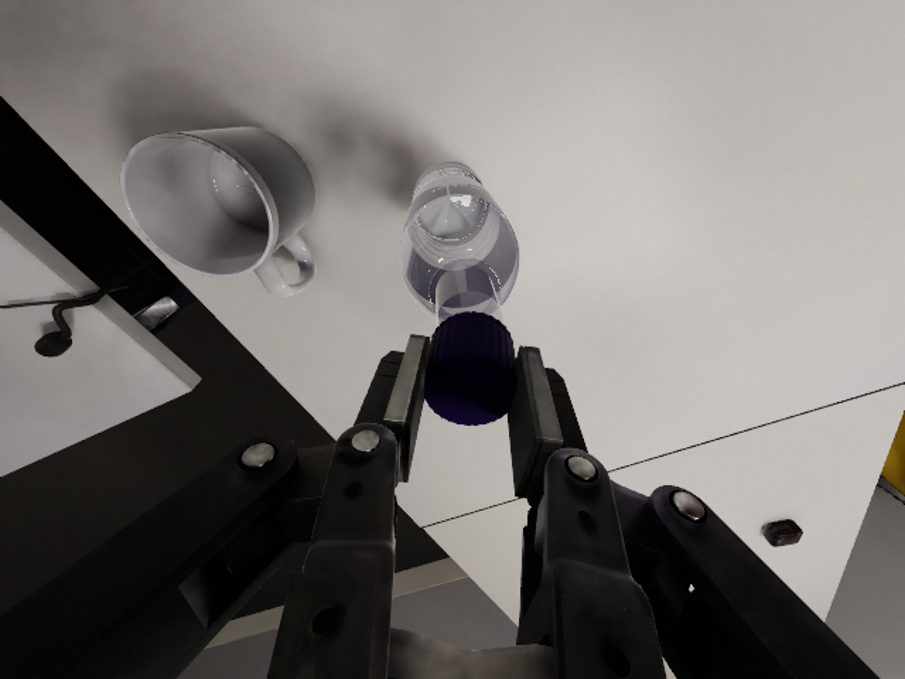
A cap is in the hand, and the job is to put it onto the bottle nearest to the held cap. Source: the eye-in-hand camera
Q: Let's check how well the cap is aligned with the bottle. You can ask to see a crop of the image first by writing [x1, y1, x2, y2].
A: [340, 210, 570, 440]
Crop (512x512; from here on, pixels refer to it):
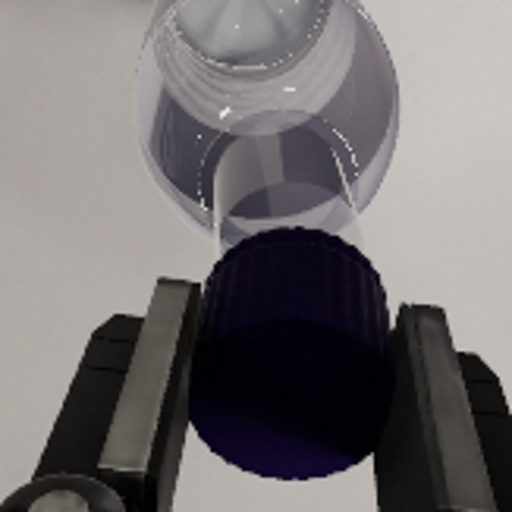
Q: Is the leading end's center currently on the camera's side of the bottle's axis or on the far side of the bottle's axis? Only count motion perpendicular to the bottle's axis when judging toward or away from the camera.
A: Far side
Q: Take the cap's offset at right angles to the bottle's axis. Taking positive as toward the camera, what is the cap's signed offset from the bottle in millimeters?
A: -6.0 mm
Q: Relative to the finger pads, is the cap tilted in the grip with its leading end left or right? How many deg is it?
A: 0°
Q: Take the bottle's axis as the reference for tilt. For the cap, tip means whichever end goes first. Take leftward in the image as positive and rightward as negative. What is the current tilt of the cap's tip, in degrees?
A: -6°
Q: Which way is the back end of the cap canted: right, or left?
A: It's canted left.
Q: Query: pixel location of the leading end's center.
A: (293, 305)
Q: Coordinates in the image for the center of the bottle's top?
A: (279, 188)
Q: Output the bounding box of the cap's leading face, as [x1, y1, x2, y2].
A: [202, 223, 386, 377]
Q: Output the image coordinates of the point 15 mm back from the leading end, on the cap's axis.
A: (291, 362)
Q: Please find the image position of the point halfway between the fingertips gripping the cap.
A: (293, 352)
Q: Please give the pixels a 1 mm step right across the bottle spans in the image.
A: 5.2
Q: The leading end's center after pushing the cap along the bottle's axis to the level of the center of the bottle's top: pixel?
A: (279, 216)
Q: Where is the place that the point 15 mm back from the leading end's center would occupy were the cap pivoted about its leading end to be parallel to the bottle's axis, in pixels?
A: (303, 362)
